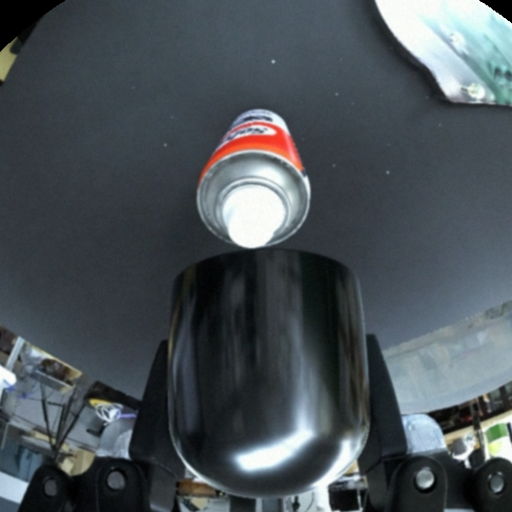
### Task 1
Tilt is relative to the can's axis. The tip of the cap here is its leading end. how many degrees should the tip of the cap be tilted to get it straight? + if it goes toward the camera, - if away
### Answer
-22°
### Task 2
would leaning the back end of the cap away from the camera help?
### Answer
no
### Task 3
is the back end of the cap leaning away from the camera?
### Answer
yes
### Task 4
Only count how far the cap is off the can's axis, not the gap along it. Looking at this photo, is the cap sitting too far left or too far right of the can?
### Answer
It's sitting too far right.
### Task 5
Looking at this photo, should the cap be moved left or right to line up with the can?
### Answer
It should be moved left.
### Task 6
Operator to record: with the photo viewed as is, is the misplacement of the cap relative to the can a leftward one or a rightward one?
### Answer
Rightward
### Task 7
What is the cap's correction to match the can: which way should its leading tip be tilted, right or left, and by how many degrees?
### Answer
Right, 3 degrees
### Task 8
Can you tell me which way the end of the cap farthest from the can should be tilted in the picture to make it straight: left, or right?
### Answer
Left
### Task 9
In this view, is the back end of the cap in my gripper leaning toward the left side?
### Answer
No
